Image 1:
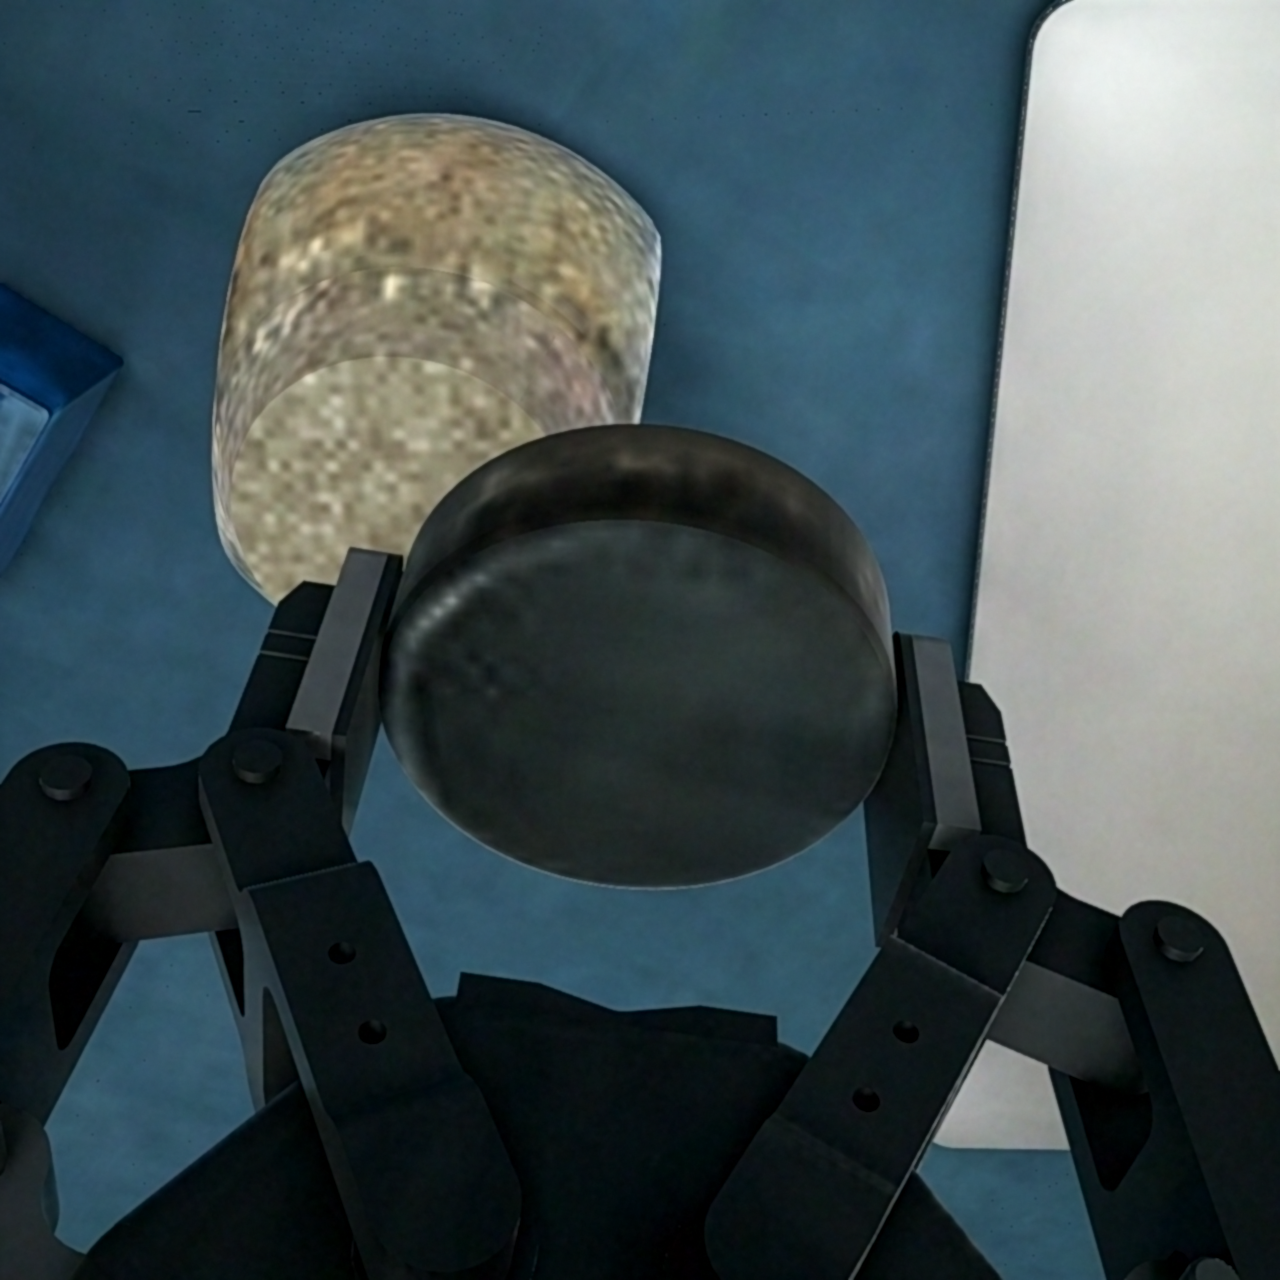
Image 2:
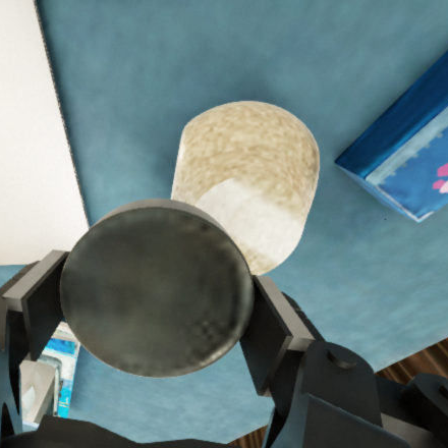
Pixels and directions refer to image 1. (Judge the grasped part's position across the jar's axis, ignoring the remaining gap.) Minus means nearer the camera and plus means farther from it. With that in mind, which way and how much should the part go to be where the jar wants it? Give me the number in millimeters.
+10.7 mm
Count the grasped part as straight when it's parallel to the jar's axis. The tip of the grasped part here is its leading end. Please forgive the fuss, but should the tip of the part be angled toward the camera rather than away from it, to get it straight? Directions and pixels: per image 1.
No
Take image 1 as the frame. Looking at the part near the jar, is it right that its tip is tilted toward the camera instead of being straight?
Yes
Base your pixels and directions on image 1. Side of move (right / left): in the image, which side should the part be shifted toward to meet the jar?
Left
